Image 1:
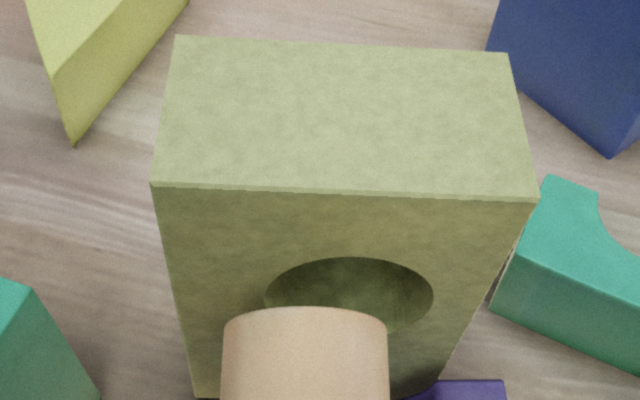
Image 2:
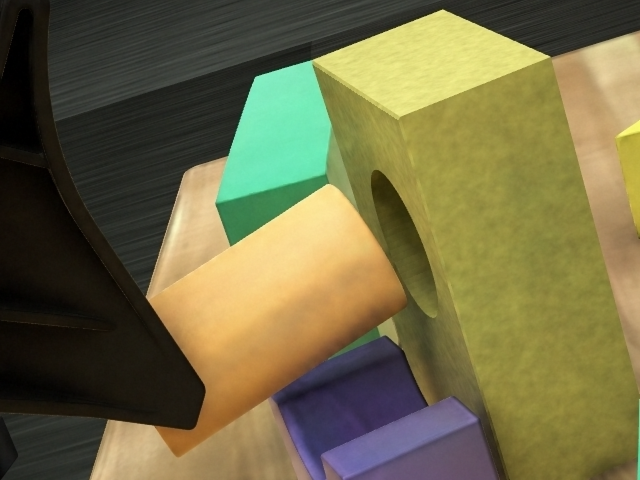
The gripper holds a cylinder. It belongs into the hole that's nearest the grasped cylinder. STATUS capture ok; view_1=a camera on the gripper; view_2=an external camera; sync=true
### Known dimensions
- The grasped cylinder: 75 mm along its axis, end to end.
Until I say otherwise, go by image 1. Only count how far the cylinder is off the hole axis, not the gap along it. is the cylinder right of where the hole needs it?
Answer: no
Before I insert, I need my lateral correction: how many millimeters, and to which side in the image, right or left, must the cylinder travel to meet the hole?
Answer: 10 mm, right
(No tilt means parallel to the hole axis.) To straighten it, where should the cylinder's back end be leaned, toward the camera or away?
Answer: It should be leaned toward the camera.
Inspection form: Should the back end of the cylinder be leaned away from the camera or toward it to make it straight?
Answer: The back end should be leaned 11° toward the camera.
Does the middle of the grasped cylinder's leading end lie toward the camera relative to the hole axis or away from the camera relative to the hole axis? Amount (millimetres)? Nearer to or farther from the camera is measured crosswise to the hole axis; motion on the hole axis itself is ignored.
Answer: 0 mm
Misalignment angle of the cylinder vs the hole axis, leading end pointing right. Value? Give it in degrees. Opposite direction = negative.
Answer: 0
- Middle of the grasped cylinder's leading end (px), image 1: [304, 328]
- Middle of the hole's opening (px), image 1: [347, 302]
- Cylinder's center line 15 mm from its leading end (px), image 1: [303, 393]
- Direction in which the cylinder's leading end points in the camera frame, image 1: [0.01, -0.91, 0.42]
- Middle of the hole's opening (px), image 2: [403, 244]
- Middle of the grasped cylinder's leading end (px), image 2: [368, 244]
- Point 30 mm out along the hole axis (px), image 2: [301, 285]
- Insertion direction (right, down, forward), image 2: [0.91, -0.37, 0.17]
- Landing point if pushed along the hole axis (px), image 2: [391, 235]
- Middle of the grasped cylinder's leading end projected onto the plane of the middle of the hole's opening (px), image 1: [305, 302]
